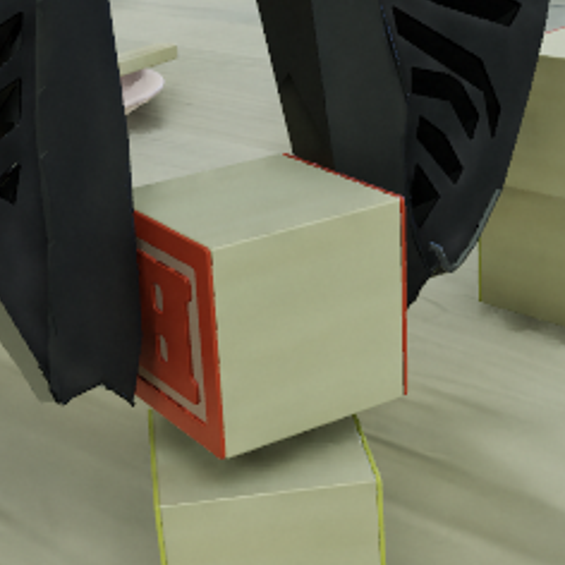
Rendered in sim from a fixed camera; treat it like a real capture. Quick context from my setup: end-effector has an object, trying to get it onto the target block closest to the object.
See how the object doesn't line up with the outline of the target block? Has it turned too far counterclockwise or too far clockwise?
counterclockwise
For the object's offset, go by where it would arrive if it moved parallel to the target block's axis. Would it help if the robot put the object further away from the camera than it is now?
No
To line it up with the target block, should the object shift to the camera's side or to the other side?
the camera's side
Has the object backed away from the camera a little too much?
Yes
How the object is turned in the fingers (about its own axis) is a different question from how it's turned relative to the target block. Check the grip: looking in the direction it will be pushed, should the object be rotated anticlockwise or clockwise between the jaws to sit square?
It should be rotated clockwise between the jaws.
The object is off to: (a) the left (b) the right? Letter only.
b
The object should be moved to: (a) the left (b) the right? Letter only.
a
